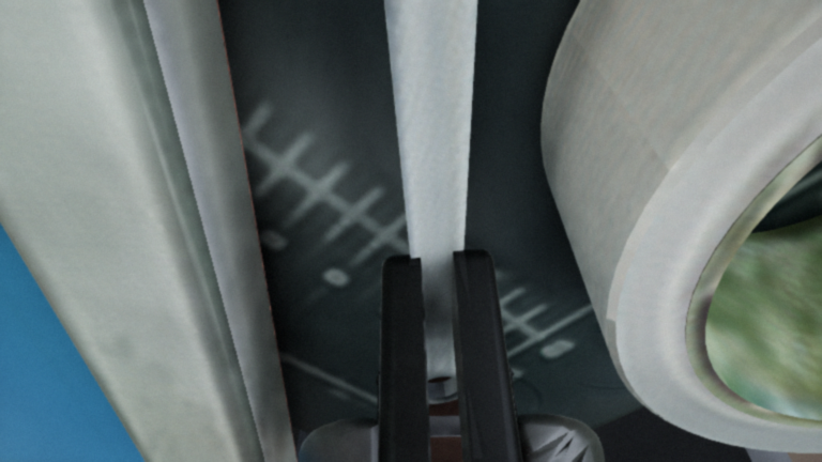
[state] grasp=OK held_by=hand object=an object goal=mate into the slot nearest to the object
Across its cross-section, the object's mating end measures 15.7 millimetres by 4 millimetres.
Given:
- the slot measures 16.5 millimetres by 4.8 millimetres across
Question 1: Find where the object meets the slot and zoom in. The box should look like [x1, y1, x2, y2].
[260, 192, 530, 462]
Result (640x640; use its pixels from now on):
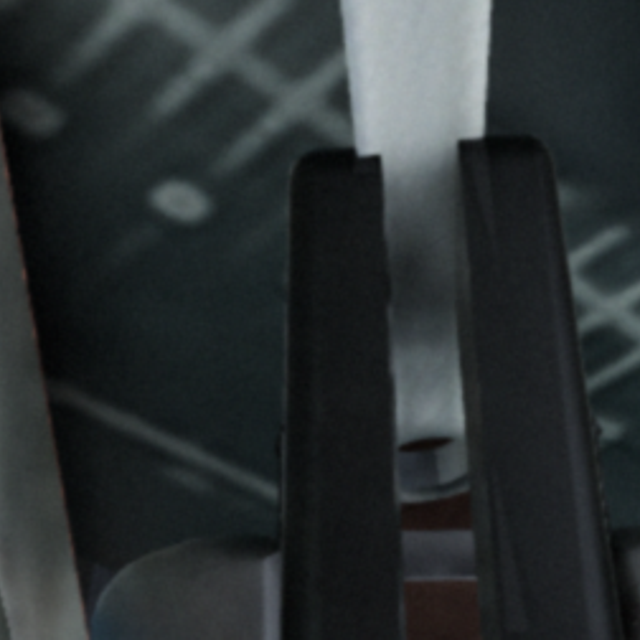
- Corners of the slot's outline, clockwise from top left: (341, 534), (500, 531), (505, 576), (341, 578)
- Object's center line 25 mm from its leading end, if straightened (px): (422, 332)

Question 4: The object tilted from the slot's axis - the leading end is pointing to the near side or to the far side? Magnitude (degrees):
6 degrees to the far side

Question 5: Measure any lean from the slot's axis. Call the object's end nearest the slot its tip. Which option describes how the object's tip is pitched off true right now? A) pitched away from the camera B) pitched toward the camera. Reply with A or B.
A

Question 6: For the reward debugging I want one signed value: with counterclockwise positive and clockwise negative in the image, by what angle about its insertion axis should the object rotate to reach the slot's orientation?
-6°

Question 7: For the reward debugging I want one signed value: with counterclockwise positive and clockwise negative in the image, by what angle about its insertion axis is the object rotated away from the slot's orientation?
6°
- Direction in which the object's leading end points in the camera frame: [0.05, 0.70, 0.71]

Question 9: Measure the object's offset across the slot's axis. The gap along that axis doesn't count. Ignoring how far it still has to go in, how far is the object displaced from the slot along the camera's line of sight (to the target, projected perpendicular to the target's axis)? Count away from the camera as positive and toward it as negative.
+7 mm
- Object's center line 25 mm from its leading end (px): (420, 355)
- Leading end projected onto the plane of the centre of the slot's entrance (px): (424, 495)
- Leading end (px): (423, 482)
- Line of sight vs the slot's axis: 28 degrees

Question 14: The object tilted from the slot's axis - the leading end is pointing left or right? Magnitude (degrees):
0 degrees
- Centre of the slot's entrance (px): (422, 555)

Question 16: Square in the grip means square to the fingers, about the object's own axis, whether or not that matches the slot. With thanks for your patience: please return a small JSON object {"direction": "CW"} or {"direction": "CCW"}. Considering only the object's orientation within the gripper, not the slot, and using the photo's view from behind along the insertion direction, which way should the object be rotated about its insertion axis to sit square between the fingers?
{"direction": "CW"}

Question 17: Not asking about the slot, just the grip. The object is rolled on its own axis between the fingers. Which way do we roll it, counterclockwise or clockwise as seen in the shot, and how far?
Clockwise, 5°
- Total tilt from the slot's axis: 6 degrees
